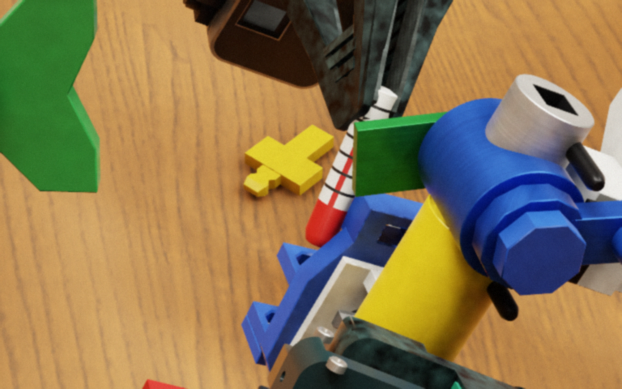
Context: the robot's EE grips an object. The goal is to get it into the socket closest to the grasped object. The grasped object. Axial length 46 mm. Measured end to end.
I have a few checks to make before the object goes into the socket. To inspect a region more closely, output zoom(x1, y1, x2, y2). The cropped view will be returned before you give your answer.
zoom(200, 100, 420, 320)
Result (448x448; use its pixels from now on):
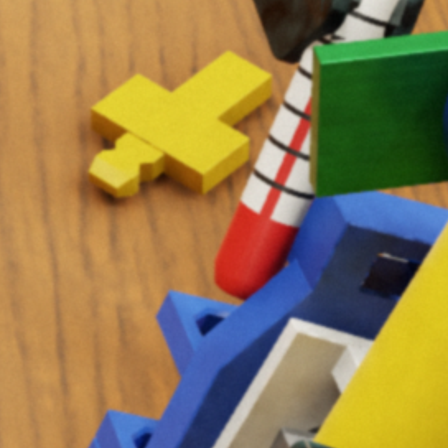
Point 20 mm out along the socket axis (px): (295, 217)
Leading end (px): (236, 292)
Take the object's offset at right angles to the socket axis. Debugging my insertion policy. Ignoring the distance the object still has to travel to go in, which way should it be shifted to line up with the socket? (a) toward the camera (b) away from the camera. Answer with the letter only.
b
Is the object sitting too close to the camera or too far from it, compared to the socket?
Too close
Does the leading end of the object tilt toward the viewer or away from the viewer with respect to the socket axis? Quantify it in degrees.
Toward, 13°
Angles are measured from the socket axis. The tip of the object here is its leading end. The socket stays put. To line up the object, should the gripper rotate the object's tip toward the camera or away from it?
Rotate the tip 13° away from the camera.
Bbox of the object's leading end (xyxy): [209, 279, 263, 305]
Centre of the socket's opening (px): (231, 334)
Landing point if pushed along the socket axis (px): (205, 350)
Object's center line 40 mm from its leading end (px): (355, 20)
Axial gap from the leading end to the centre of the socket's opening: 9.8 mm
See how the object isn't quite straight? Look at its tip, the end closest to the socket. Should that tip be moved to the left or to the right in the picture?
Left
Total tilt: 13°
